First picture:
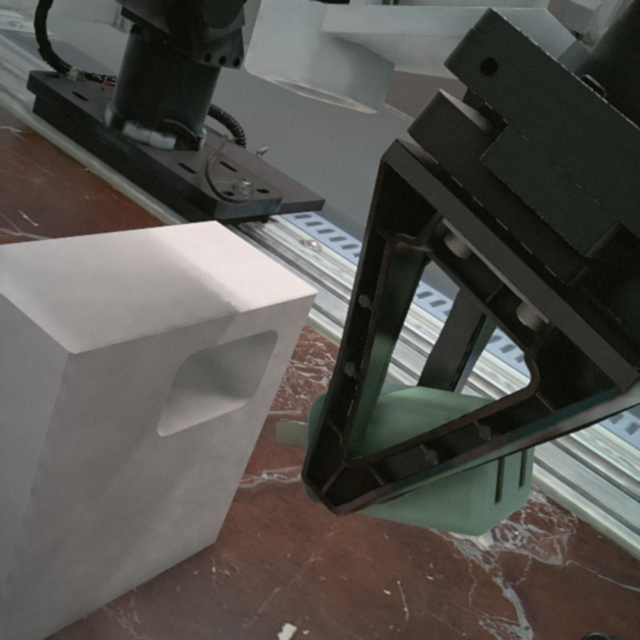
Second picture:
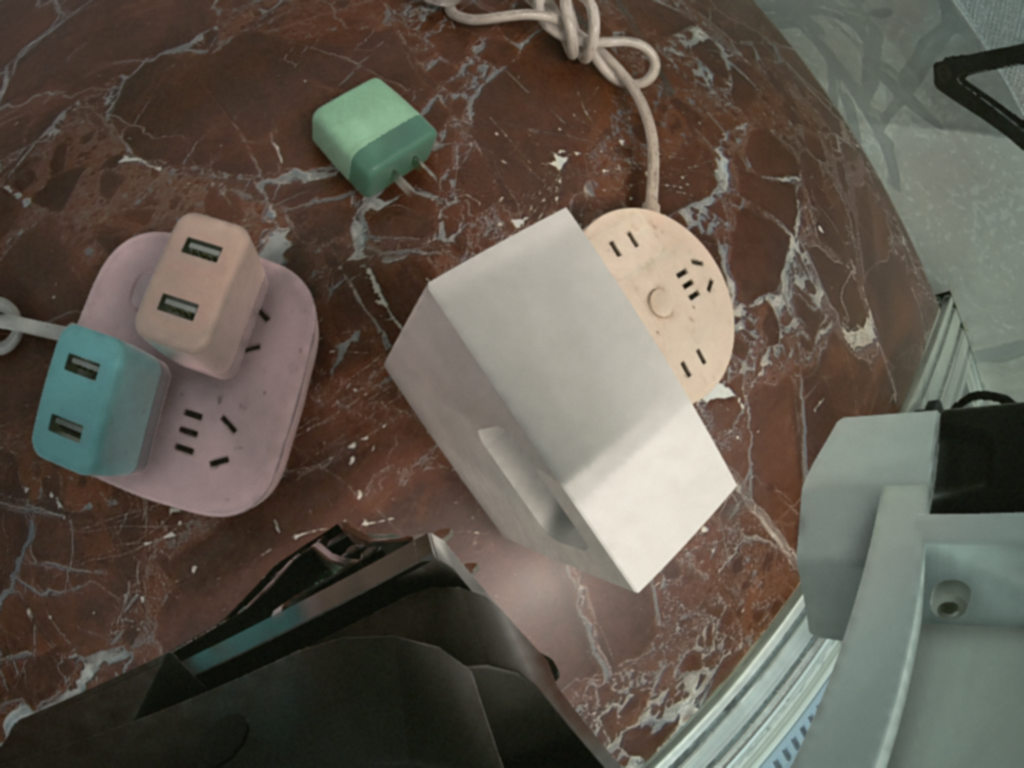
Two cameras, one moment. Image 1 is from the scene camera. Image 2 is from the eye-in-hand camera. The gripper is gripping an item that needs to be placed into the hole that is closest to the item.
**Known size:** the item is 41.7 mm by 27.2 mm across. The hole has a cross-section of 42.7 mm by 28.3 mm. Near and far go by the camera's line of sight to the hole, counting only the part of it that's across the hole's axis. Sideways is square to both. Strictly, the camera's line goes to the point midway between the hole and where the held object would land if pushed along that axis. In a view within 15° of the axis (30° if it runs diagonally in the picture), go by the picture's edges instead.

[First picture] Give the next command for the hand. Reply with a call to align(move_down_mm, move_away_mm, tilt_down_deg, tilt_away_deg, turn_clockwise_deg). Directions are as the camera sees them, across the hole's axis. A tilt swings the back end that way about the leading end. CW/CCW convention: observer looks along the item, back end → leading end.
align(1.9, 1.9, 23, 12, -10)
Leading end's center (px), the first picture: (289, 426)
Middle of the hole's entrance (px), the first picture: (220, 381)
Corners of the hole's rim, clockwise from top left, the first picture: (182, 355), (283, 326), (252, 402), (152, 441)
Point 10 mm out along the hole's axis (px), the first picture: (246, 401)
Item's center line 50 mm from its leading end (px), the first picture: (467, 460)
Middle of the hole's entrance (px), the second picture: (530, 489)
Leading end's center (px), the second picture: (460, 547)
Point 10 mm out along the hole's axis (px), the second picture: (503, 511)
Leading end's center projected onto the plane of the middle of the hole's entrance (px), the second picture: (533, 488)
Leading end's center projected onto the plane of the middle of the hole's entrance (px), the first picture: (222, 373)

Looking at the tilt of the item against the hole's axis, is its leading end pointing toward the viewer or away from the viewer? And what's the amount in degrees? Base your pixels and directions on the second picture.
Away, 23°

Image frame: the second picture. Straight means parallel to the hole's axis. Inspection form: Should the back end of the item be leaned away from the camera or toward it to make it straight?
The back end should be leaned 23° away from the camera.
